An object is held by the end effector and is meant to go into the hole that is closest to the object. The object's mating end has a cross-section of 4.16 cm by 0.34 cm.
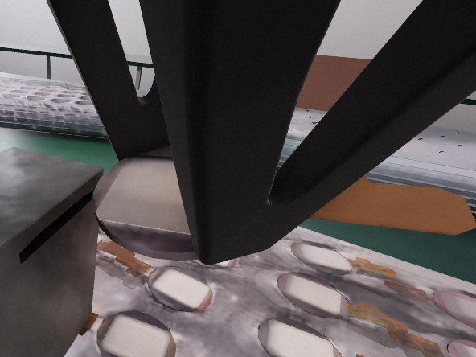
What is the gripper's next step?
Tilt the object's back end 9° toward the bottom of the picture and 3° to the far side, pivoting on its leading end. Turn it 14° clockwise, as seen from its back end. Shift the object 11.6 mm toward the bottom of the picture and 2.2 mm to the far side. Then guide it straight in.
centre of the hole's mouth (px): [62, 220]
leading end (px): [98, 185]
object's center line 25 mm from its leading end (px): [195, 191]
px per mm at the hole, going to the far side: 1.5
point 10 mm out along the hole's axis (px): [92, 229]
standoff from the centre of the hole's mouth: 9.2 mm
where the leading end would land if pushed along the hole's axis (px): [68, 178]
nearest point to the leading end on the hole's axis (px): [90, 228]
